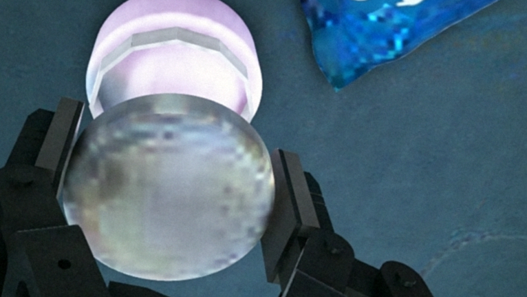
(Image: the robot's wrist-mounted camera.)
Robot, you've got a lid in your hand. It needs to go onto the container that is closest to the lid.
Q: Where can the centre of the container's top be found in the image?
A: (172, 110)
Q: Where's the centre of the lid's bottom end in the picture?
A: (170, 182)
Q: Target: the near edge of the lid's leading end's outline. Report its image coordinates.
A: (173, 91)
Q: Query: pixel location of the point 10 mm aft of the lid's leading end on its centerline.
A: (169, 204)
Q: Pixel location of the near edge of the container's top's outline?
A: (174, 40)
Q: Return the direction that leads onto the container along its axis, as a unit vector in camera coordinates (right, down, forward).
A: [-0.04, -0.60, 0.80]
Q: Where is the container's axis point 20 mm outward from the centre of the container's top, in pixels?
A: (171, 151)
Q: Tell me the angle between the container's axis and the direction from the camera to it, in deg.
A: 37.7°
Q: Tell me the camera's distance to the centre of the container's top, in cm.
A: 19.8 cm
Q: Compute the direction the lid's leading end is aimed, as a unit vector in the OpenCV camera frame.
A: [-0.05, -0.50, 0.87]
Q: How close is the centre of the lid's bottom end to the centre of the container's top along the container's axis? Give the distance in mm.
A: 30.4 mm
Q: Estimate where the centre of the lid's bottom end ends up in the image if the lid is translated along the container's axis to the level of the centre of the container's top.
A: (172, 117)
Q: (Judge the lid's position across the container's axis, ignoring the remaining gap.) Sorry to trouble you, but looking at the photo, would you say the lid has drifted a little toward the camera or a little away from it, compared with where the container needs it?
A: away
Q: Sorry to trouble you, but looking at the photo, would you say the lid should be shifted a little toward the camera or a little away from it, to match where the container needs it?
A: toward
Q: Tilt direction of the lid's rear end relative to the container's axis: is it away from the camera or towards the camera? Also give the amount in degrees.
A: towards, 7.0°
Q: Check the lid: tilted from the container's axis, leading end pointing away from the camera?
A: yes
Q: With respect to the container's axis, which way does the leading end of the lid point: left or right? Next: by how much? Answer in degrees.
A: left, 0.4°
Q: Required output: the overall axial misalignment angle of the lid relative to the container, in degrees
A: 7.0°
